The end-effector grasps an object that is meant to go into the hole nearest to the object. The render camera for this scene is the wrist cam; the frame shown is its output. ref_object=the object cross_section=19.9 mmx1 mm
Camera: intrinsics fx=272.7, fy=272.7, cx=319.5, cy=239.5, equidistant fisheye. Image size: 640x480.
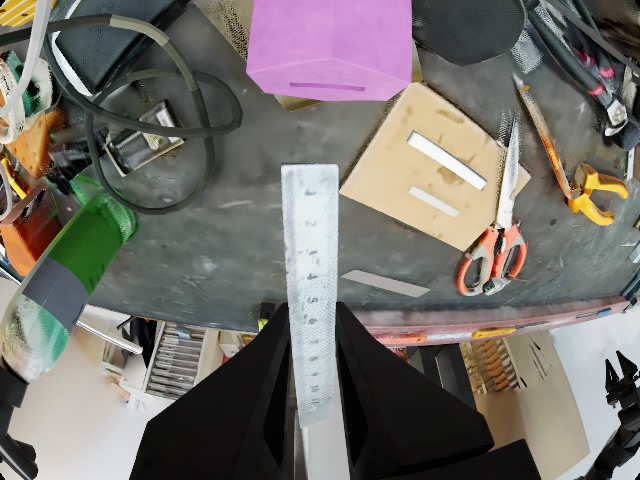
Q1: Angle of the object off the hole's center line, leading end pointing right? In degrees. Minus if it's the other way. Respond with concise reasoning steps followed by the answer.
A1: Leading end at (310, 161)
50 mm back along its center line: (312, 298)
If it were straight, that would be at (304, 297)
The difference has a component of 8.2 px right
At about 2.64 px/mm, that's 8.2 / 2.64 = 3.1 mm
Its tail end leans asin(3.1 / 50) = 4° that way, so its leading end points left
Final answer: -4

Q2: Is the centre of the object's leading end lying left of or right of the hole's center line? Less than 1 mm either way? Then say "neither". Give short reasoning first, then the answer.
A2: Leading end at (310, 161), hole at (327, 86)
Gap along the axis ≈ 25.6 mm
Pushed straight in, it lands at (315, 85)
Its miss has a component of 12.5 px left
Scale that way ≈ 3.1 px/mm
Offset = 12.5 / 3.1 = 4.0 mm
Final answer: left

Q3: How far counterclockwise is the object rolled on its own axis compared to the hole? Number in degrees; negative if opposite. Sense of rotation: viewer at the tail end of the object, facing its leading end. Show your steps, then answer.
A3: Across its leading end, its midline runs from (281, 162) to (338, 161)
Matched to the hole, that would run from (281, 162) to (340, 161)
So it's rolled about 16° clockwise
Final answer: -16

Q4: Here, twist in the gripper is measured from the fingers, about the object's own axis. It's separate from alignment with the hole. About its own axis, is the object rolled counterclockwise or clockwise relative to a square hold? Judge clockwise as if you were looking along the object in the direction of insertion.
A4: clockwise
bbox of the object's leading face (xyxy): [281, 161, 338, 162]
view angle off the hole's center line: 76°
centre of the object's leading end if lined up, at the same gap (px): (323, 162)
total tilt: 4°
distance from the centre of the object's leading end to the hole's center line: 4.0 mm
